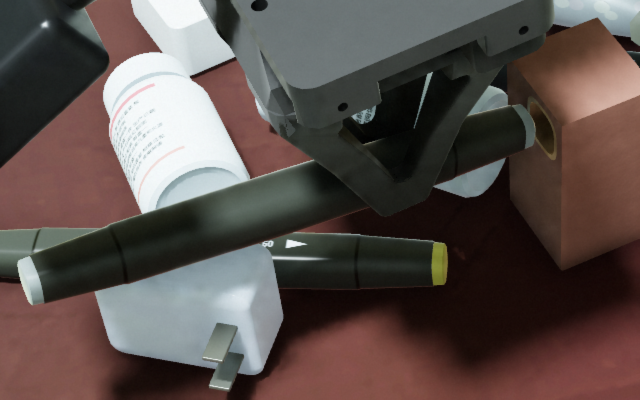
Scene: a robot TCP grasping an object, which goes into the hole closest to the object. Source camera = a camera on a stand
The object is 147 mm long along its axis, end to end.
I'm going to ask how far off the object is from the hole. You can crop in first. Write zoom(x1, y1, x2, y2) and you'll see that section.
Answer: zoom(430, 50, 560, 180)
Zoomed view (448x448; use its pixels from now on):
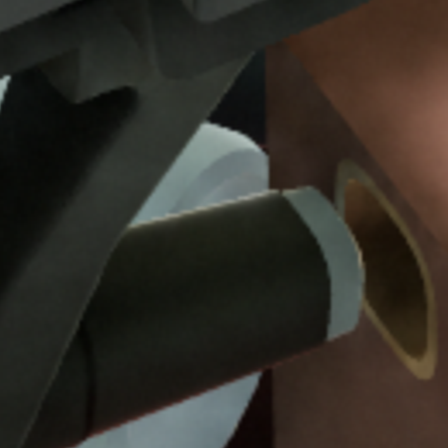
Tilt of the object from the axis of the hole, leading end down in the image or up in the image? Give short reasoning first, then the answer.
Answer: Leading end at (335, 257)
10 mm back along its center line: (225, 291)
If it were straight, that would be at (225, 300)
The difference has a component of 8.7 px up in the image
At about 12.33 px/mm, that's 8.7 / 12.33 = 0.7 mm
Its back end leans asin(0.7 / 10) = 4° that way, so its leading end points down in the image
Final answer: down
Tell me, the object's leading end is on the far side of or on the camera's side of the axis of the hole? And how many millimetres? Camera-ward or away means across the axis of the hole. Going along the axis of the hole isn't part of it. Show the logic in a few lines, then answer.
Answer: Leading end at (335, 257), hole at (385, 269)
Gap along the axis ≈ 3.0 mm
Pushed straight in, it lands at (367, 244)
Its miss has a component of 7.7 px away from the camera
Scale that way ≈ 4.03 px/mm
Offset = 7.7 / 4.03 = 1.9 mm
Final answer: far side, 1.9 mm
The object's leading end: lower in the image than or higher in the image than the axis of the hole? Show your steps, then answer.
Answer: Leading end at (335, 257), hole at (385, 269)
Gap along the axis ≈ 3.0 mm
Pushed straight in, it lands at (367, 244)
Its miss has a component of 30.5 px up in the image
Scale that way ≈ 12.29 px/mm
Offset = 30.5 / 12.29 = 2.5 mm
Final answer: higher
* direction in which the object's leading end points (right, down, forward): [0.92, -0.29, 0.26]
